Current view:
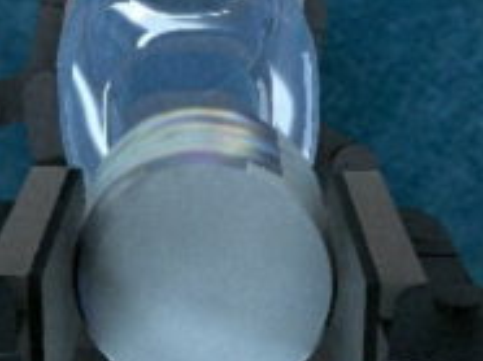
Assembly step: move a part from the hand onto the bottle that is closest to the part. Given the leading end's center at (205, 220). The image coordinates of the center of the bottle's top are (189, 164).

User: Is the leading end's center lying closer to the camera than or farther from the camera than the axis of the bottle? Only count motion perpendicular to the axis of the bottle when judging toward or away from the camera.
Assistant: closer
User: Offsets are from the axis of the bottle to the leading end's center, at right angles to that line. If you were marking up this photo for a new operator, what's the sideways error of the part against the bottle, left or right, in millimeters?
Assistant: Right, 2.0 mm
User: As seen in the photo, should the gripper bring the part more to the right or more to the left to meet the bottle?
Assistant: It should bring it more to the left.
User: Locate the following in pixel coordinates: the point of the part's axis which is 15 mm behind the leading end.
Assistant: (205, 273)
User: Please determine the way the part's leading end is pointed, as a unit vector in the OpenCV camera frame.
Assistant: [0.04, -0.27, 0.96]
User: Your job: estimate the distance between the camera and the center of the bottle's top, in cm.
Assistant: 18.9 cm
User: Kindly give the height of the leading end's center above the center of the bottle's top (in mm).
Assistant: 28.4 mm
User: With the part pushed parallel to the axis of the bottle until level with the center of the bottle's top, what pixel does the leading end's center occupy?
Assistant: (201, 144)
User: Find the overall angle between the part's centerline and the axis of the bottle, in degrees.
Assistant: 1°
